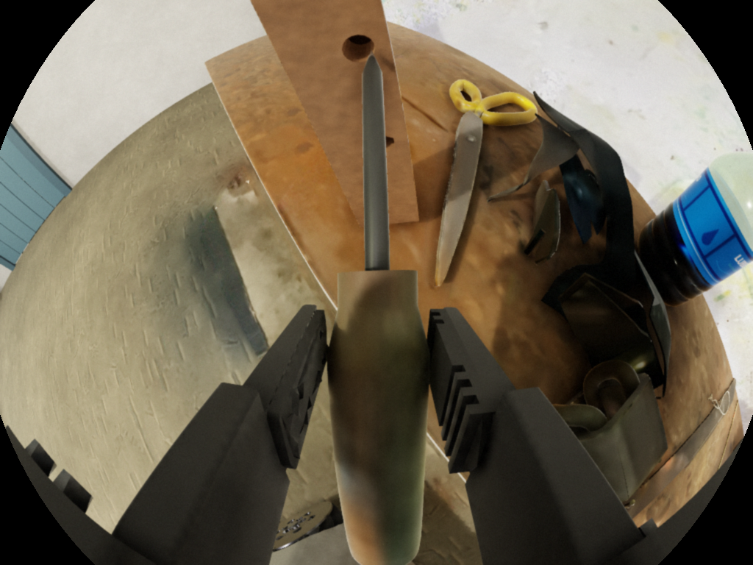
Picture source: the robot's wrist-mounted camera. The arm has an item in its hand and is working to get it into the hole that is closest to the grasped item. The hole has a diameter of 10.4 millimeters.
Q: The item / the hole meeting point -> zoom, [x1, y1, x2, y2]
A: [300, 0, 410, 110]
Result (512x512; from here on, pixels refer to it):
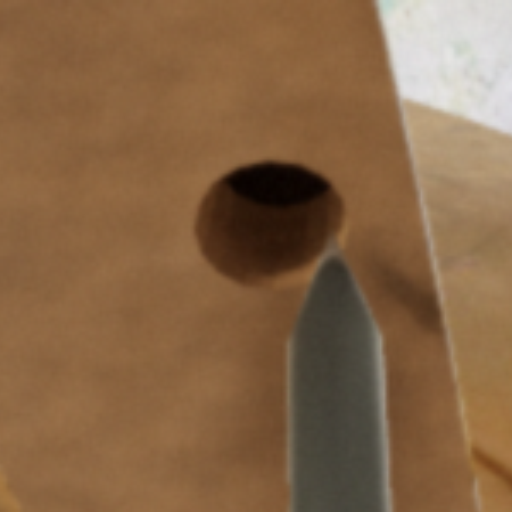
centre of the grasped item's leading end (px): [331, 229]
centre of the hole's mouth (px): [271, 226]
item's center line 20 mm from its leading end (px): [338, 428]
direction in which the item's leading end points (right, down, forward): [-0.03, -1.00, 0.00]

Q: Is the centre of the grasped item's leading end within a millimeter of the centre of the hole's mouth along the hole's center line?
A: yes
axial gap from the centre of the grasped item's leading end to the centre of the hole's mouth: 0.2 mm
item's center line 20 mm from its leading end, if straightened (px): [331, 338]
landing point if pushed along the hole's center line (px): [331, 228]

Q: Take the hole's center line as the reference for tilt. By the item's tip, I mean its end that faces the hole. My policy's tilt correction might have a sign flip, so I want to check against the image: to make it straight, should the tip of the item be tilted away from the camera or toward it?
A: The tip should be tilted away from the camera.

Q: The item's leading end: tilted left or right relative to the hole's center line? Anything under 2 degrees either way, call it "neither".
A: left

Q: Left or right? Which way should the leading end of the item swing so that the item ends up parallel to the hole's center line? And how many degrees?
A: right, 3 degrees
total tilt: 21 degrees
